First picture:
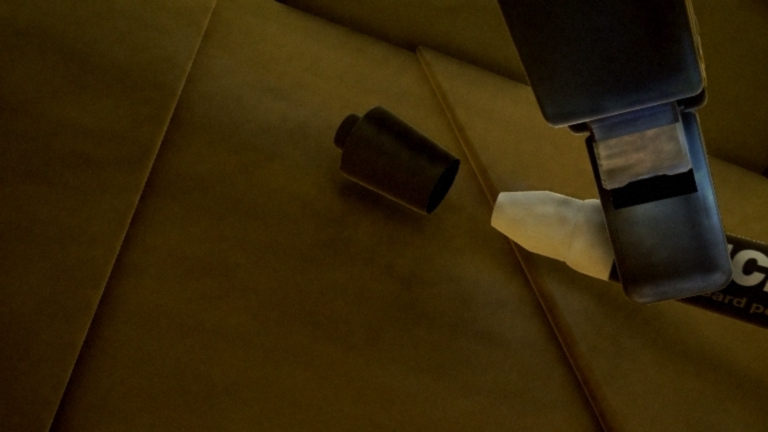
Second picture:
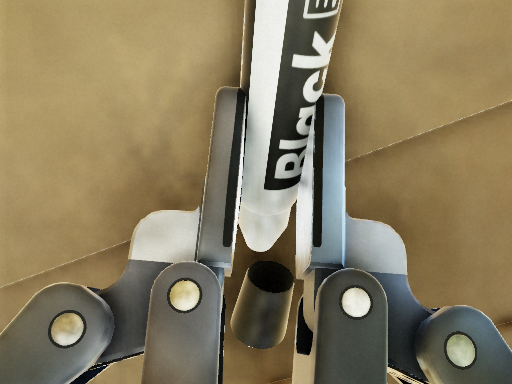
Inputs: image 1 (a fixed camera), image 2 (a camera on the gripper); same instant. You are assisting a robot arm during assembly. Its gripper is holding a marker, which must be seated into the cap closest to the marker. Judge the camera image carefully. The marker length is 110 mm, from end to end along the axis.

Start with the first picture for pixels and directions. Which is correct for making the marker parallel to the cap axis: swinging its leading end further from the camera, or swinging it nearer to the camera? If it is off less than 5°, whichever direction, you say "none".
none
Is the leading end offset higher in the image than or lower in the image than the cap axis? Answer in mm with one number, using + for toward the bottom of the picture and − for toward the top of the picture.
-1.7
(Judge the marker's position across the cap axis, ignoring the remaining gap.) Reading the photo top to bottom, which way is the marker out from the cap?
Toward the top
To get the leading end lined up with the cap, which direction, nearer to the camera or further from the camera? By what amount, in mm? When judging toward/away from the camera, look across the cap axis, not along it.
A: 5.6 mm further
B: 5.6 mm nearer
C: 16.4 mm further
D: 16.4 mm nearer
B
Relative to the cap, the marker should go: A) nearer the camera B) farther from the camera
A
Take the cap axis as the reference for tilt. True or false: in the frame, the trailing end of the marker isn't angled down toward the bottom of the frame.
True
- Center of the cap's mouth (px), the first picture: (441, 186)
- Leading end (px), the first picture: (496, 208)
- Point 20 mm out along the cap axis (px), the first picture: (516, 229)
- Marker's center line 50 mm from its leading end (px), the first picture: (717, 272)
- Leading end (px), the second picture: (259, 241)
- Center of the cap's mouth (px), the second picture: (270, 276)
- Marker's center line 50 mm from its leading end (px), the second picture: (280, 90)
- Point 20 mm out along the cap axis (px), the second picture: (283, 224)
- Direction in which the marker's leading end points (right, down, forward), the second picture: [-0.09, 0.73, 0.68]
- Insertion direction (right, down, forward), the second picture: [-0.17, 0.85, 0.49]
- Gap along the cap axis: 12.7 mm
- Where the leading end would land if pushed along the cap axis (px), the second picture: (252, 273)
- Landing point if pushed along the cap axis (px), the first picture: (450, 182)
